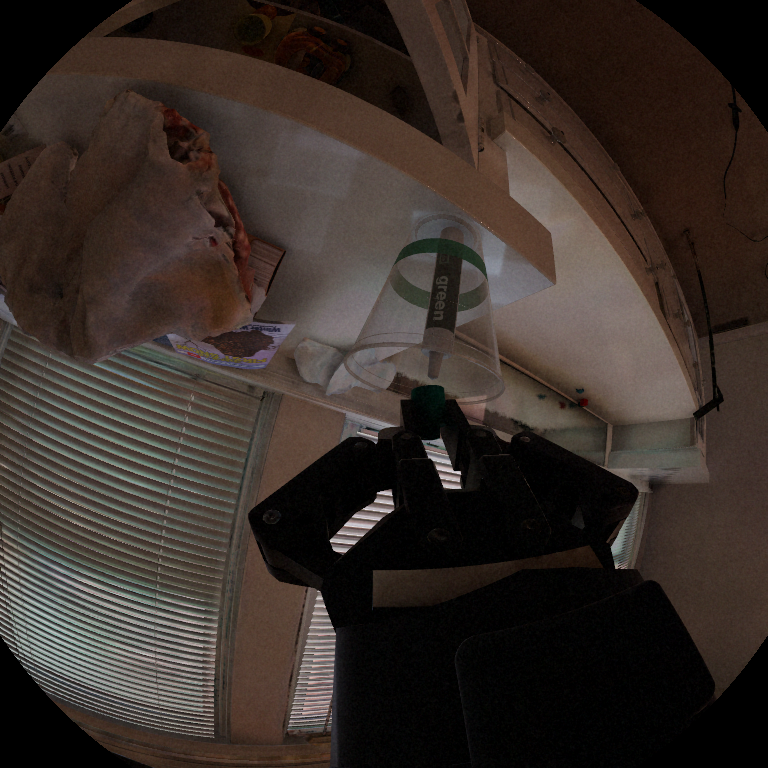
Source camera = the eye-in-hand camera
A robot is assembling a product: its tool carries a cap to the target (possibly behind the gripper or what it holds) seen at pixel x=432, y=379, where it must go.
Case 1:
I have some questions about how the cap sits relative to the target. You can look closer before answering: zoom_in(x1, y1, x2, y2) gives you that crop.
zoom_in(390, 370, 490, 470)
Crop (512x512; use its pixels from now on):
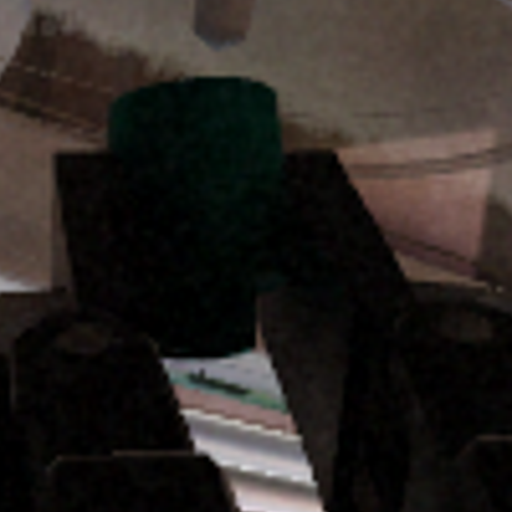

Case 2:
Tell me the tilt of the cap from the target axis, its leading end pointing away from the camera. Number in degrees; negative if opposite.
1

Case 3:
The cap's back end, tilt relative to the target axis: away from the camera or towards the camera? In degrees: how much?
1° towards

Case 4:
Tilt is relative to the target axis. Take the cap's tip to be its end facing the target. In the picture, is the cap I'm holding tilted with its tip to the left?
Yes
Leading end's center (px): (190, 98)
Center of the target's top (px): (217, 46)
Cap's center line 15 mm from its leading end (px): (198, 237)
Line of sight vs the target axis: 71°
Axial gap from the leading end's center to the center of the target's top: 6.2 mm
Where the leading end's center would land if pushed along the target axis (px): (200, 43)
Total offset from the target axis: 1.8 mm
